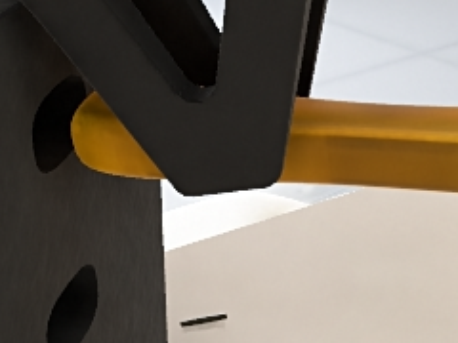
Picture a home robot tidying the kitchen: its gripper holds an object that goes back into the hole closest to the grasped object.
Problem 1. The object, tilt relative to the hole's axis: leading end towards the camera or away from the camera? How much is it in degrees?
towards, 2.9°
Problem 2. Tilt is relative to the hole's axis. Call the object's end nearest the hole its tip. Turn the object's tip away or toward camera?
away
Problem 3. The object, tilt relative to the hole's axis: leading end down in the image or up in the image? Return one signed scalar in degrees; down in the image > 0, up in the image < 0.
1.4
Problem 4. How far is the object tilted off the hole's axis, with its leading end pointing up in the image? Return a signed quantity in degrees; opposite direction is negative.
-1.4
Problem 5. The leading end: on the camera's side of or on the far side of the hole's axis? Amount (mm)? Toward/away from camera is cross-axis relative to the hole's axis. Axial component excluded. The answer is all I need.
far side, 0.5 mm
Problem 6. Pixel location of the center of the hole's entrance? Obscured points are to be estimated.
[61, 122]
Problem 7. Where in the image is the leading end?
[80, 123]
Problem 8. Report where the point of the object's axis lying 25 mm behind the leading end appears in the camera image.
[247, 134]
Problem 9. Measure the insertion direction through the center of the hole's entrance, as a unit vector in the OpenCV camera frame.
[-0.96, -0.05, 0.26]
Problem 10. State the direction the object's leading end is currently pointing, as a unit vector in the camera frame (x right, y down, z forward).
[-0.98, -0.04, 0.21]
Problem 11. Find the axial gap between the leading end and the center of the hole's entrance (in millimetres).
2.7 mm
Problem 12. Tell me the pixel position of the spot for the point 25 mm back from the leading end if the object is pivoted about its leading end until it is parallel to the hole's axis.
[245, 138]
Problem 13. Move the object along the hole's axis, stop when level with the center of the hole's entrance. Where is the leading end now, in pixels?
[62, 122]
